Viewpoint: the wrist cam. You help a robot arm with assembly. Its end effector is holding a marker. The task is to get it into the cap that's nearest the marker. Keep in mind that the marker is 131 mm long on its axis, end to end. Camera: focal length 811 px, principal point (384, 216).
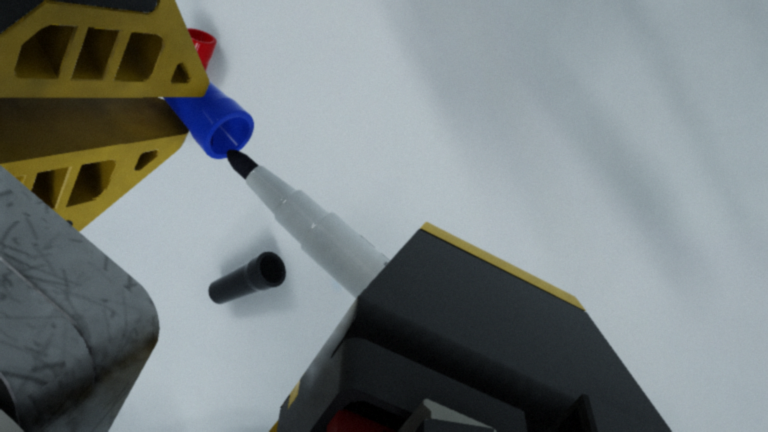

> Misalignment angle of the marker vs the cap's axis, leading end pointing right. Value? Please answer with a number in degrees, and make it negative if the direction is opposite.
-5
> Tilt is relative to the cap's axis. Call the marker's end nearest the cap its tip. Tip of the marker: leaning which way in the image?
Left
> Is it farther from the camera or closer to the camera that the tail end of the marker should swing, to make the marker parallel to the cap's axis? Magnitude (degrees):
14° closer
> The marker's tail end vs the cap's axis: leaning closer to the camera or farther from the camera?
farther
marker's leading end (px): (228, 151)
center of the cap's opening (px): (230, 136)
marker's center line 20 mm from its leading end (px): (289, 205)
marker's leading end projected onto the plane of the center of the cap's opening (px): (221, 144)
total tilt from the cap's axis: 15°
